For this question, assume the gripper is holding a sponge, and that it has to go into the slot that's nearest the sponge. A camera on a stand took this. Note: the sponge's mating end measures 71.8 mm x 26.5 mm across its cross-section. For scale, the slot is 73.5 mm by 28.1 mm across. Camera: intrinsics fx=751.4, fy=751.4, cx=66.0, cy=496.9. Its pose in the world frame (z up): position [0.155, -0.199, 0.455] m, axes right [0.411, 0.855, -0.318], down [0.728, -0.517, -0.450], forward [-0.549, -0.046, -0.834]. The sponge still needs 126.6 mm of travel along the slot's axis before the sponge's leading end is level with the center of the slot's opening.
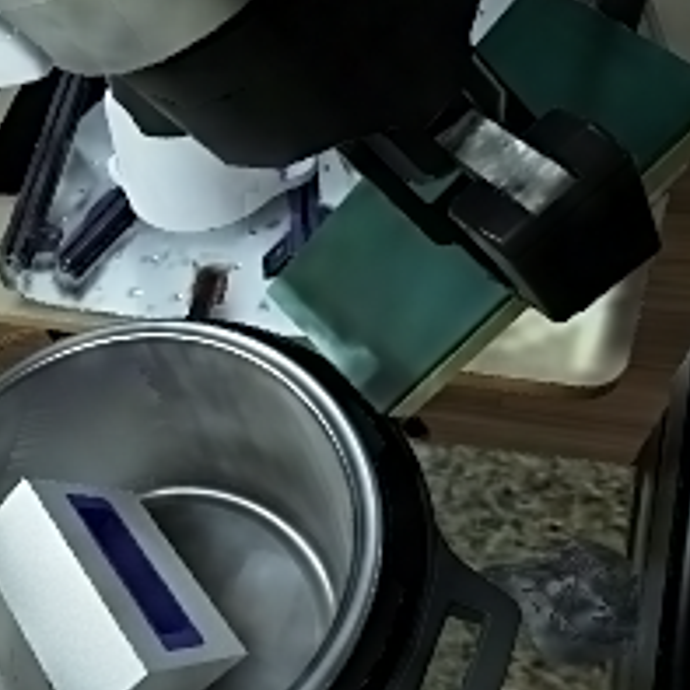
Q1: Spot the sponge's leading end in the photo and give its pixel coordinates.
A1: (332, 355)
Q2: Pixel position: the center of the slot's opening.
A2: (134, 567)
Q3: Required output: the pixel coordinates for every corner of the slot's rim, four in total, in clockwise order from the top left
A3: (76, 506), (111, 509), (194, 630), (160, 634)
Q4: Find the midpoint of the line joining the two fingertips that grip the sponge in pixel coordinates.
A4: (475, 225)
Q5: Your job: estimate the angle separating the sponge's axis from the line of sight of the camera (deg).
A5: 80°
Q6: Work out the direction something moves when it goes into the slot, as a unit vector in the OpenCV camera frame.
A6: [-0.60, 0.67, 0.44]
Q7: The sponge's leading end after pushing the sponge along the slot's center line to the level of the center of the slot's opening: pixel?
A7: (128, 559)
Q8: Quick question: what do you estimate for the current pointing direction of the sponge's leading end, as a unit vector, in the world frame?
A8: [-0.03, -0.84, -0.55]
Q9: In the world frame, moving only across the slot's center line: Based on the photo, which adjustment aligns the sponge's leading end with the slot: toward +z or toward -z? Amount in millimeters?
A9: Hard to tell from this view: somewhere between 7.0 mm -z and 6.0 mm +z. I'd look again from closer, or from another side.
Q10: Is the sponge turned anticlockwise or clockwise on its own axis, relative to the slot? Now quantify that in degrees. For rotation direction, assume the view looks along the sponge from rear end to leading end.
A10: Clockwise, 1°
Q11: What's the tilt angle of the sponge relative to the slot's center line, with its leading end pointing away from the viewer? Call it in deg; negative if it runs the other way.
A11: 5
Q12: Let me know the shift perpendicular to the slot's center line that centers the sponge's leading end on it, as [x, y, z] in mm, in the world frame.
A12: [4.8, 0.5, -0.9]
